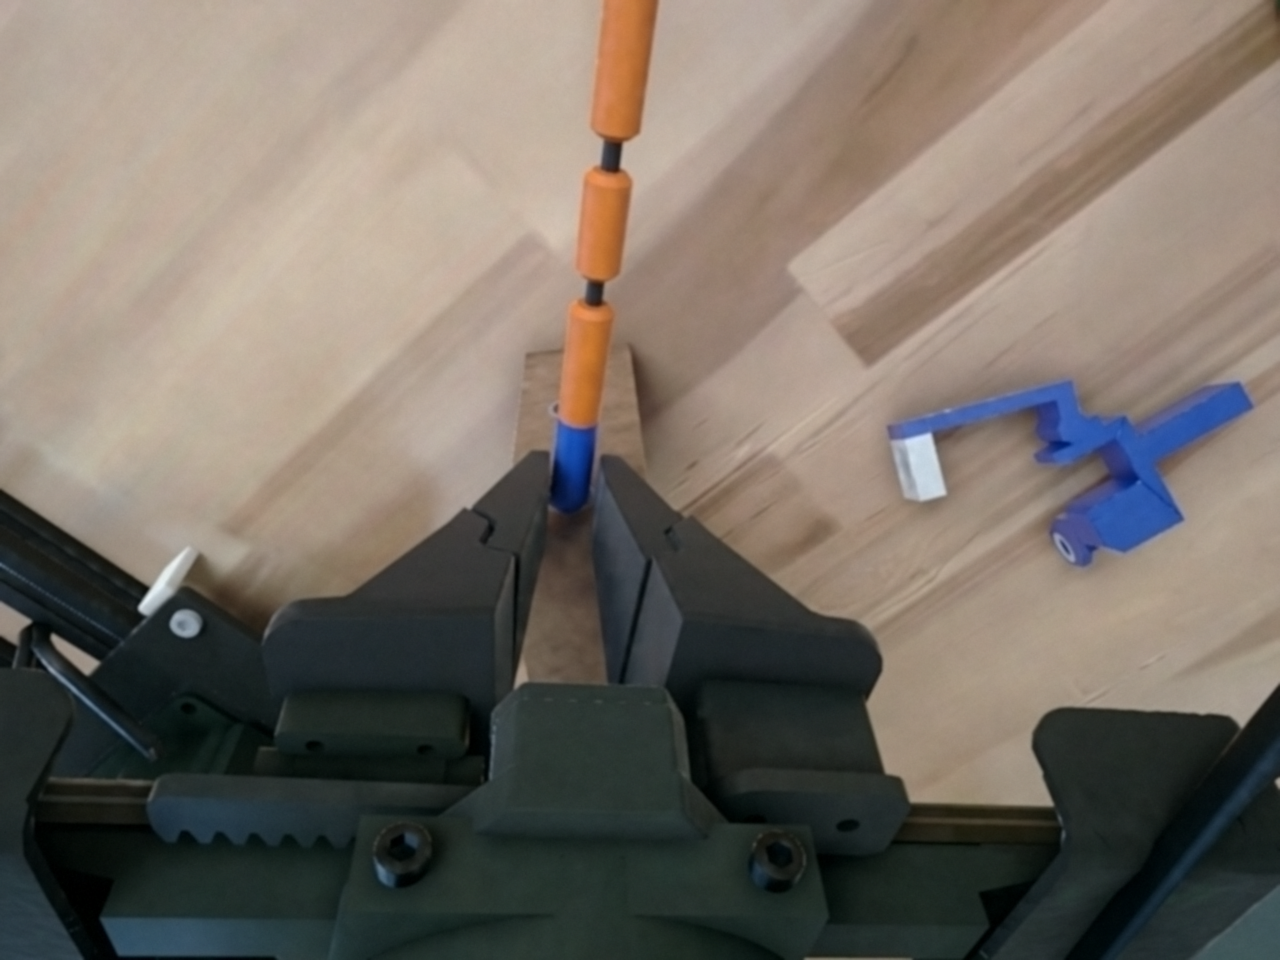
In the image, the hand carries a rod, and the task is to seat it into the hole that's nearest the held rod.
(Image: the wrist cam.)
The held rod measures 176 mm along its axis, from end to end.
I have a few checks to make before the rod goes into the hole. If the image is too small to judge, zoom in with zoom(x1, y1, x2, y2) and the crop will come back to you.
zoom(430, 360, 670, 600)
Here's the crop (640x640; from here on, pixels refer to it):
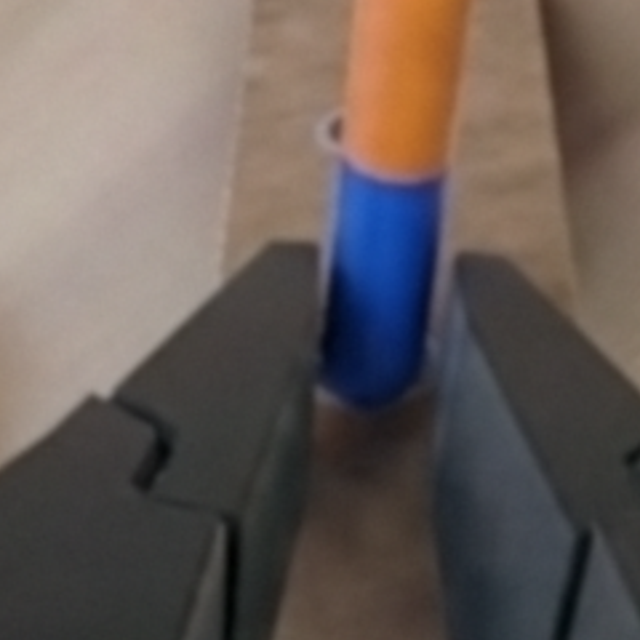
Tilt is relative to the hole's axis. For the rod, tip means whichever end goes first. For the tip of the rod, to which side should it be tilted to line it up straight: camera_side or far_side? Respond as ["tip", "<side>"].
["tip", "camera_side"]
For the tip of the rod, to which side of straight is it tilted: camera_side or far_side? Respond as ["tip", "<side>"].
["tip", "far_side"]
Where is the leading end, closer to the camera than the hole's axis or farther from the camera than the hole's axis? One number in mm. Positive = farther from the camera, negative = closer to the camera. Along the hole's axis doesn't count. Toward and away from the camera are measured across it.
-7
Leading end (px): (365, 400)
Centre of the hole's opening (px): (374, 366)
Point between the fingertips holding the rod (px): (379, 265)
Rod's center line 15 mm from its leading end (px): (385, 247)
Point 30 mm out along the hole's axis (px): (323, 27)
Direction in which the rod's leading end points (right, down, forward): [-0.14, 0.78, 0.61]
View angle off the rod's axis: 50°
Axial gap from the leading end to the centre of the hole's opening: 1 mm
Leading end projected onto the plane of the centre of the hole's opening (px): (367, 413)
